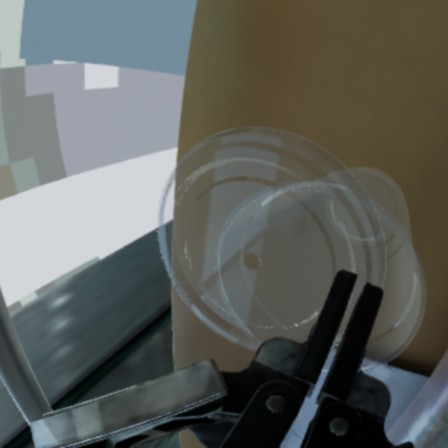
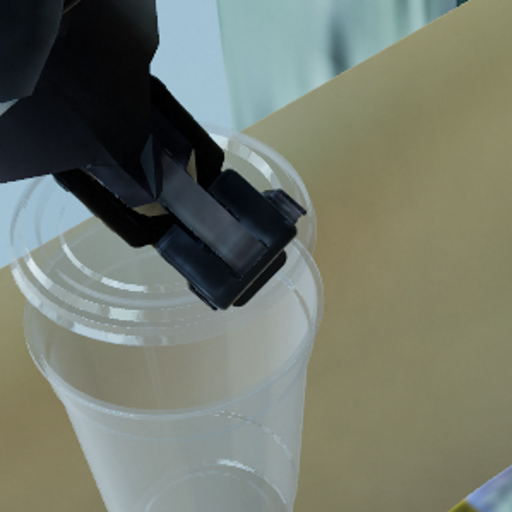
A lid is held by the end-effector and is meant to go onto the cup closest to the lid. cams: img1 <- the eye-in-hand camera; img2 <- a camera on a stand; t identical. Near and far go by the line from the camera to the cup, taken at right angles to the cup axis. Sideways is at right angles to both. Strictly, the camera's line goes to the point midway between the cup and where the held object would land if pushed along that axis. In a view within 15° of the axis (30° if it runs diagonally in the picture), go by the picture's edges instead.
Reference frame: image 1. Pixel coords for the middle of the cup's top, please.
[310, 293]
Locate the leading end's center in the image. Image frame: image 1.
[260, 252]
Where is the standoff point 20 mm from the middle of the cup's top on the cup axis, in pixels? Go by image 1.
[291, 322]
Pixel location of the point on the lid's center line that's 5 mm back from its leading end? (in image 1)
[254, 258]
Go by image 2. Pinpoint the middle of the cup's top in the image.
[173, 302]
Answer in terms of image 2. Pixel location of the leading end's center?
[162, 233]
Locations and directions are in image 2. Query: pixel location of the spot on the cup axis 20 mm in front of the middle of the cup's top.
[165, 254]
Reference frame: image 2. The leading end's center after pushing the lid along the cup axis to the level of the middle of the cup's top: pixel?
[163, 245]
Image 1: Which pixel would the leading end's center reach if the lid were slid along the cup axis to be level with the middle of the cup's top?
[266, 247]
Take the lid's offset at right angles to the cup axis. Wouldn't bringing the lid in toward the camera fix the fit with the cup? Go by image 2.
Yes
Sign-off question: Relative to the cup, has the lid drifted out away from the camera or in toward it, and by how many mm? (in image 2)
Out away from the camera, 25.6 mm
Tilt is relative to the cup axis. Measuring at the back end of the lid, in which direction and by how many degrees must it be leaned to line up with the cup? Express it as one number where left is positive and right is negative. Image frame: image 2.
+1.7°
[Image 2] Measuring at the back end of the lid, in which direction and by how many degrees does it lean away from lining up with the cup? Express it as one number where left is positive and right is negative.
-1.7°
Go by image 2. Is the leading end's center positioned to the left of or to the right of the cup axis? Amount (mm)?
left, 0.1 mm
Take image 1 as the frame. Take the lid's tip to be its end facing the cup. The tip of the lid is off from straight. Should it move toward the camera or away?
toward
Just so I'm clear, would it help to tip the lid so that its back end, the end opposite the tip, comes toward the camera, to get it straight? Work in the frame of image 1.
No
